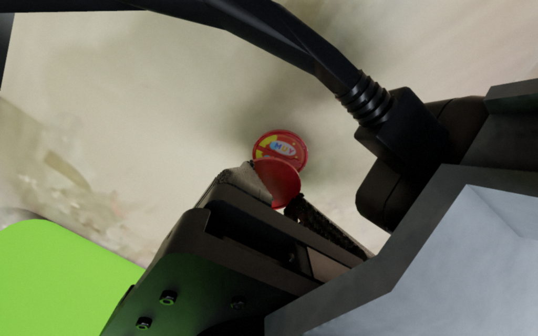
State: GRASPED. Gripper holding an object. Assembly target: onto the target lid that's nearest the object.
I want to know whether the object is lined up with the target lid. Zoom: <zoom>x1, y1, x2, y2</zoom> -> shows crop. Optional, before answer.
<zoom>200, 90, 350, 240</zoom>
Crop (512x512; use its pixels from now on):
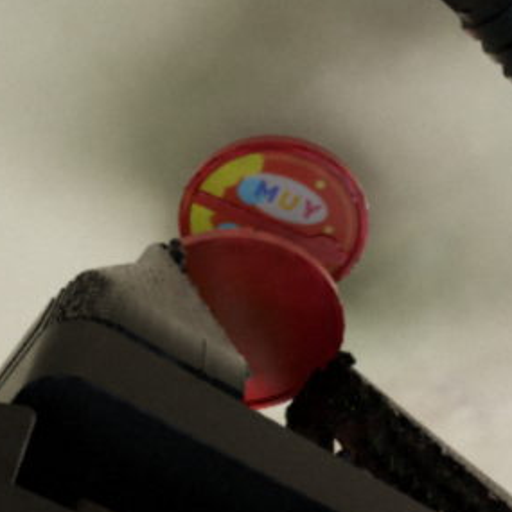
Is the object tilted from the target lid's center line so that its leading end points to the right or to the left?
Left
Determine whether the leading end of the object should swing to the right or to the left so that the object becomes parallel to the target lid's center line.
Right
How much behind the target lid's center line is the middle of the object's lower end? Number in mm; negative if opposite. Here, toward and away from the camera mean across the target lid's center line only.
7.1
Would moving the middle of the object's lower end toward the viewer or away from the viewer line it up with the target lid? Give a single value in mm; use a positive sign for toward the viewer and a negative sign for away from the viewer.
7.1
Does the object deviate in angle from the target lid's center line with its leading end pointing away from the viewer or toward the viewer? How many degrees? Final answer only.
Away, 4°
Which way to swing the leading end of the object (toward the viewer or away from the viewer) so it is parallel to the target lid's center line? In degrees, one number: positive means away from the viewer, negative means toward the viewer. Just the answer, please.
-4
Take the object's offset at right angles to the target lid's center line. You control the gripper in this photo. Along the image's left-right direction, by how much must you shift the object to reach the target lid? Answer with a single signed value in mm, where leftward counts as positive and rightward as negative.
-6.7 mm
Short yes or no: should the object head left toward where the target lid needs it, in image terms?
No
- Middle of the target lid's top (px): (272, 230)
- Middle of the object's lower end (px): (234, 320)
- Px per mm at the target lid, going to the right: 3.8
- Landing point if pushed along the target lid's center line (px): (244, 249)
